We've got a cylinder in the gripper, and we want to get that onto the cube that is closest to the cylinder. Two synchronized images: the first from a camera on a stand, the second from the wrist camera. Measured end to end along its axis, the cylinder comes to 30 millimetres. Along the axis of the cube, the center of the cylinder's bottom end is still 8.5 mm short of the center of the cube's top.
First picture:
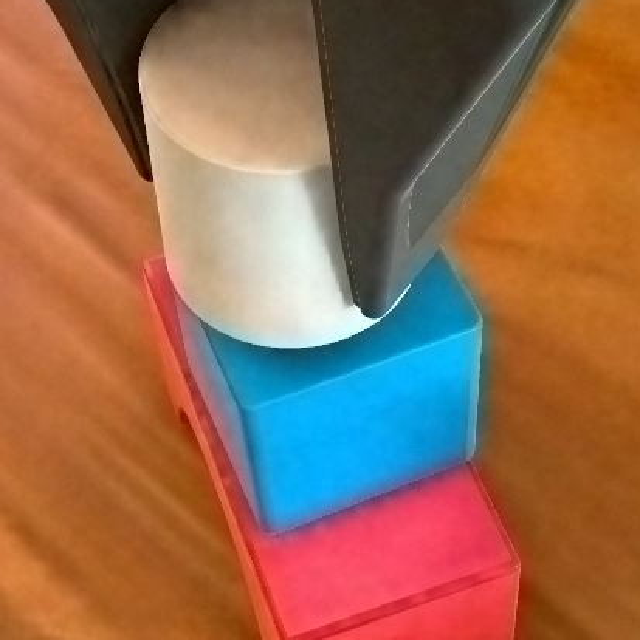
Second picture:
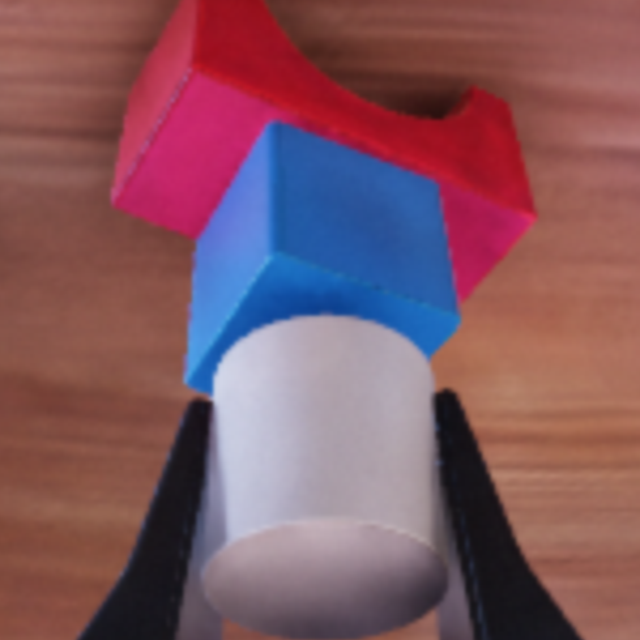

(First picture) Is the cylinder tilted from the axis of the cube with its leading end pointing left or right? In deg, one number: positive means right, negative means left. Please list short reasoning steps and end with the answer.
Leading end at [292, 243]
20 mm back along its center line: [285, 125]
If it were straight, that would be at [282, 126]
The difference has a component of 3.5 px right
At about 9.71 px/mm, that's 3.5 / 9.71 = 0.4 mm
Its back end leans asin(0.4 / 20) = 1° that way, so its leading end points left
=> -1
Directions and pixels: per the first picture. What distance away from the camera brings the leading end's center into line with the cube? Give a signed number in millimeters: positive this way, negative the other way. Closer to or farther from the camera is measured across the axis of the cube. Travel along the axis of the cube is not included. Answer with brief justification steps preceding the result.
The first picture: leading end at [292, 243], cube at [316, 272]
The second picture: leading end at [323, 387], cube at [320, 355]
Let g be the gap along the axis, d the offset away from the first picture's camera, and s the offset to the right in the first picture
s ≈ -2.4 mm
In the first picture it looks 3.4 mm out along the axis: 0.59 g + 0.81 d + 0.01 s = 3.4
In the second picture it looks 0.4 mm across the axis (right is positive): 0.69 d - 0.73 s = 0.4
Solving: g = 8.5 mm, d = -2.0 mm
=> 2.0
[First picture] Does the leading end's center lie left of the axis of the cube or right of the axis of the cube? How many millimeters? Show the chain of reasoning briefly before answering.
Leading end at [292, 243], cube at [316, 272]
Gap along the axis ≈ 8.5 mm
Pushed straight on, it lands at [296, 288]
Its miss has a component of 21.1 px left
Scale that way ≈ 8.65 px/mm
Offset = 21.1 / 8.65 = 2.4 mm
=> 2.4 mm left
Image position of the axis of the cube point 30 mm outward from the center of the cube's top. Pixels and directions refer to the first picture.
[304, 100]
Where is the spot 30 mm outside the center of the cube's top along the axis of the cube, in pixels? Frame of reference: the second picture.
[324, 539]
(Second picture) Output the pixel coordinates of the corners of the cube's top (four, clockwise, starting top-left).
[272, 250], [467, 319], [359, 442], [181, 387]
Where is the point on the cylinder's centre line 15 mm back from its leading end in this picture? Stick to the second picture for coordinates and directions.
[324, 482]
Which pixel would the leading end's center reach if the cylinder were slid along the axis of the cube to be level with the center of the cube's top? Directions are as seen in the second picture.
[322, 339]
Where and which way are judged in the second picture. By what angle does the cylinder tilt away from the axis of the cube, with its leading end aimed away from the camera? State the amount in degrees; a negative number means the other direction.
-1
